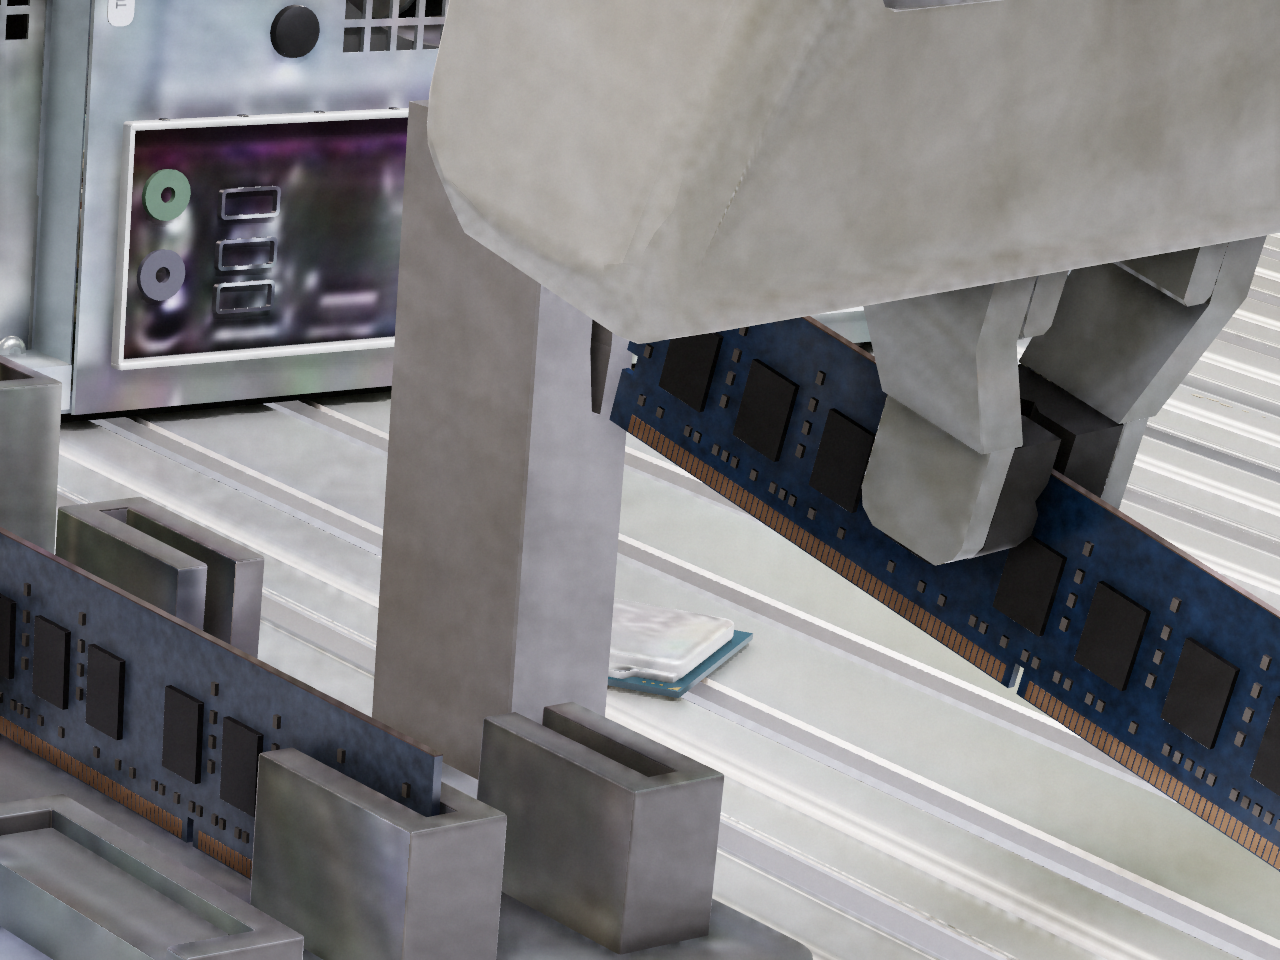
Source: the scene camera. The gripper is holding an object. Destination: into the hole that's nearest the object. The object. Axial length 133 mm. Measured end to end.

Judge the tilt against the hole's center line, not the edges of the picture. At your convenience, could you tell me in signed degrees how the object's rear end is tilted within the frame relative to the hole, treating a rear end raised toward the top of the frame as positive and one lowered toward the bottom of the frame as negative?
-10°
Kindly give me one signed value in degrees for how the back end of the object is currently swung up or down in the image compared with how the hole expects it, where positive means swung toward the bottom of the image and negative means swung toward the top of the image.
+10°
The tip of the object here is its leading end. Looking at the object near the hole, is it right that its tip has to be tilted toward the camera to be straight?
No
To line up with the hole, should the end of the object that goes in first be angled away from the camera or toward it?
away
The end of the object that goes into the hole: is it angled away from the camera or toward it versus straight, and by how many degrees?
Toward the camera, 11°
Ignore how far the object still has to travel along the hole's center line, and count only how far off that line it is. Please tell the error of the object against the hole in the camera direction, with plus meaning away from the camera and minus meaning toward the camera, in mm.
-4 mm
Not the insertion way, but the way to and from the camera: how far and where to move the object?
4 mm farther from the camera
